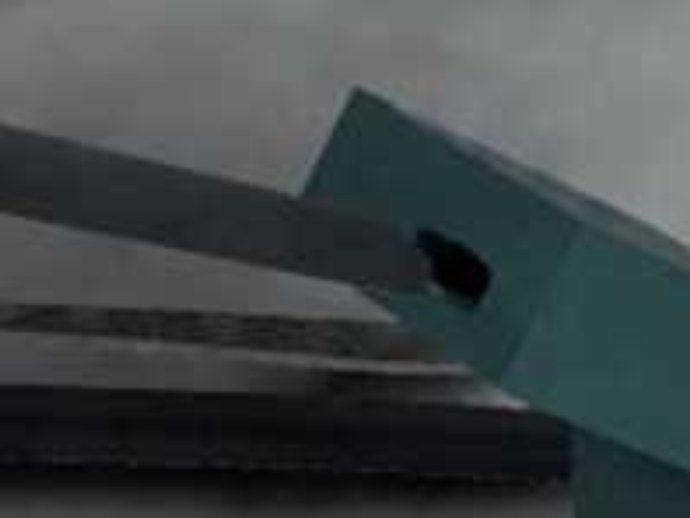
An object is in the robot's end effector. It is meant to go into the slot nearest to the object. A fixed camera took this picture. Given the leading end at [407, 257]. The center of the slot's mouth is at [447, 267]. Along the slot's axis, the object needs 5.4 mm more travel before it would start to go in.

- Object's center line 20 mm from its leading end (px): [199, 209]
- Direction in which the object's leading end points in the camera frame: [0.82, 0.21, 0.54]
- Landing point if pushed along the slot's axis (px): [457, 279]

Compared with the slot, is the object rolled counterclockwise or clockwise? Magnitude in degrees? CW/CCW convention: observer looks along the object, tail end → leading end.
5 deg clockwise

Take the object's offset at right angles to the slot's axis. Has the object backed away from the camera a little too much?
No

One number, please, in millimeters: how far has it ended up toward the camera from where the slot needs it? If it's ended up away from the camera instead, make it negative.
+2 mm

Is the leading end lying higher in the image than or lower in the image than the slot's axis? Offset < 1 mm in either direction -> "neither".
neither

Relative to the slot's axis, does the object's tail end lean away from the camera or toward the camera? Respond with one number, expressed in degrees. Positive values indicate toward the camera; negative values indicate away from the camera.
-1
